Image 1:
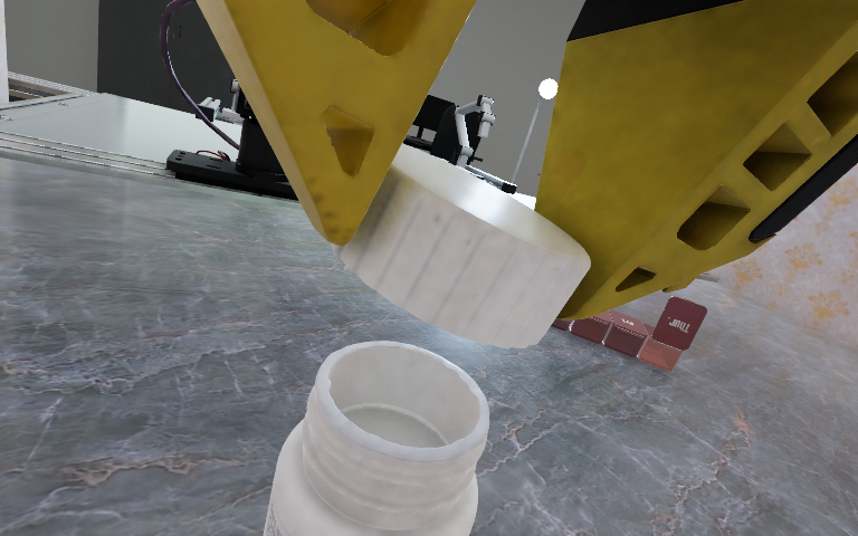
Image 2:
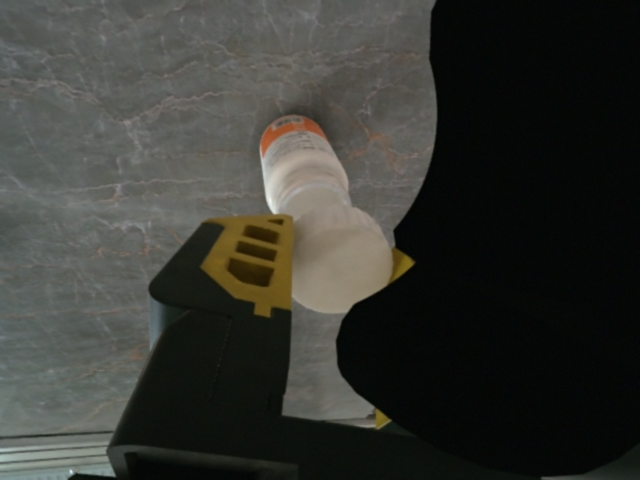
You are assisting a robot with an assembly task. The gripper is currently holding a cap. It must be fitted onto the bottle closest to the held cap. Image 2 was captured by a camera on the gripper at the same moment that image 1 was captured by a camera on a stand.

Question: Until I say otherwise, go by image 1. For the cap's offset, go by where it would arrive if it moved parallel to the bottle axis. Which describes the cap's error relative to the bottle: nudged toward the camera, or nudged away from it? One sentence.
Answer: It's nudged toward the camera.
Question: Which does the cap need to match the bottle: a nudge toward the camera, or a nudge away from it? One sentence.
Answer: It needs a nudge away from the camera.
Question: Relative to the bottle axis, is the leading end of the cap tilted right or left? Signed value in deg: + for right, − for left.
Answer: -11
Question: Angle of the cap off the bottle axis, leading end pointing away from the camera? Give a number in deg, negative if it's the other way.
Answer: 1
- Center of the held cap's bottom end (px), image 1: [438, 268]
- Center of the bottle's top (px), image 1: [406, 387]
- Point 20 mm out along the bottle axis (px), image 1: [433, 300]
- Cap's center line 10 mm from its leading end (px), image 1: [465, 219]
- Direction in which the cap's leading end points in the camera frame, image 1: [-0.45, 0.83, 0.34]
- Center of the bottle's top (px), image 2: [315, 216]
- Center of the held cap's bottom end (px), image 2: [333, 251]
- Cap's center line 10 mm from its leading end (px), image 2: [336, 265]
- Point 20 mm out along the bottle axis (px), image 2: [324, 242]
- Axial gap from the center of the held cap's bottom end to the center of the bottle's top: 27.1 mm
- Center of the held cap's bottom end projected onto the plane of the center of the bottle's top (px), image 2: [321, 214]
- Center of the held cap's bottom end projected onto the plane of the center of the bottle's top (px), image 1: [399, 393]
